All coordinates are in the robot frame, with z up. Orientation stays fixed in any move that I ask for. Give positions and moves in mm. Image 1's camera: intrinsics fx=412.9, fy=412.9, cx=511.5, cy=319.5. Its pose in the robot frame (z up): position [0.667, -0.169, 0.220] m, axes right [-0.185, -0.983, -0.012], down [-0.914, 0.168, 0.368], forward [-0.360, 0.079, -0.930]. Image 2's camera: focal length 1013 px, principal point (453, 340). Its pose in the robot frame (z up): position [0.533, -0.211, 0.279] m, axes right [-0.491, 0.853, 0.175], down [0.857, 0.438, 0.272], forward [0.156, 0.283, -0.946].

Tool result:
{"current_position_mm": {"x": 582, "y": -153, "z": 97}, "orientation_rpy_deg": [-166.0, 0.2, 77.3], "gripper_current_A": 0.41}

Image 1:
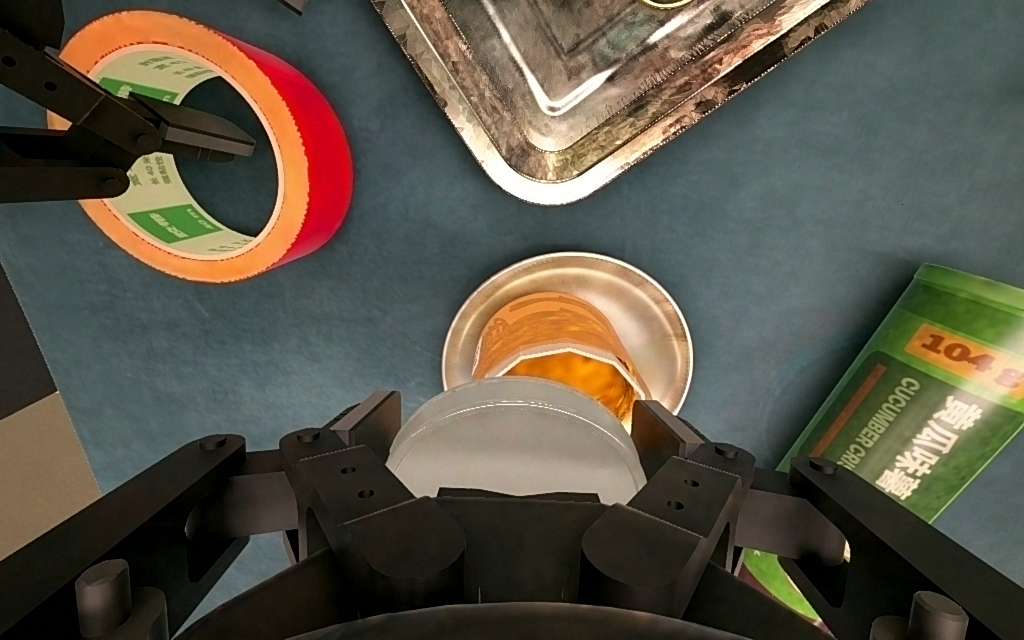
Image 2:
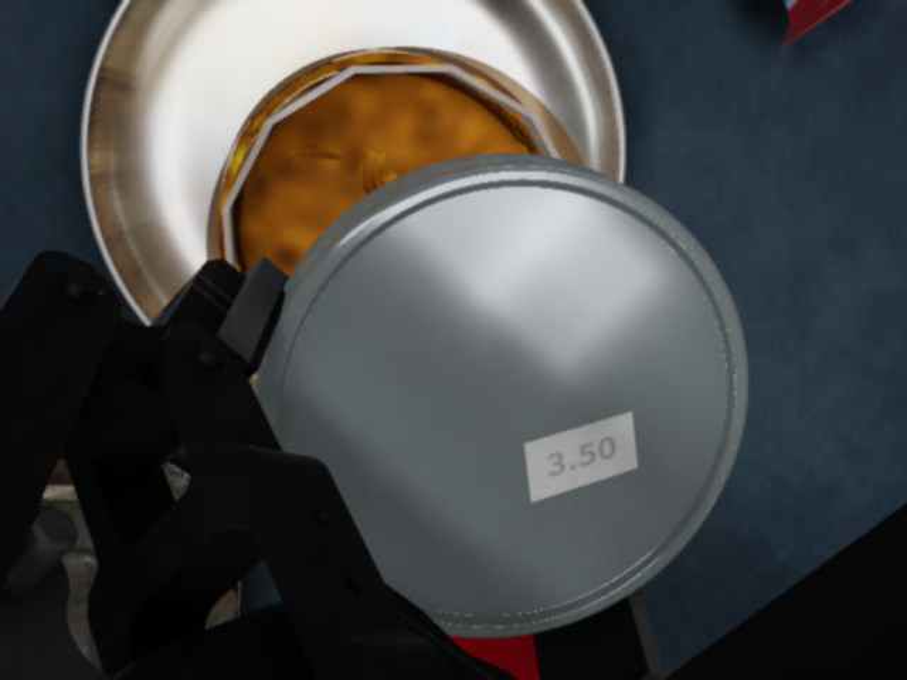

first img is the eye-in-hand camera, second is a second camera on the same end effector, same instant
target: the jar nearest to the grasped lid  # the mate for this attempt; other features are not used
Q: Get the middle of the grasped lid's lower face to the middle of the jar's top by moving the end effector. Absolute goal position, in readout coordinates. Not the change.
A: {"x": 571, "y": -171, "z": 56}
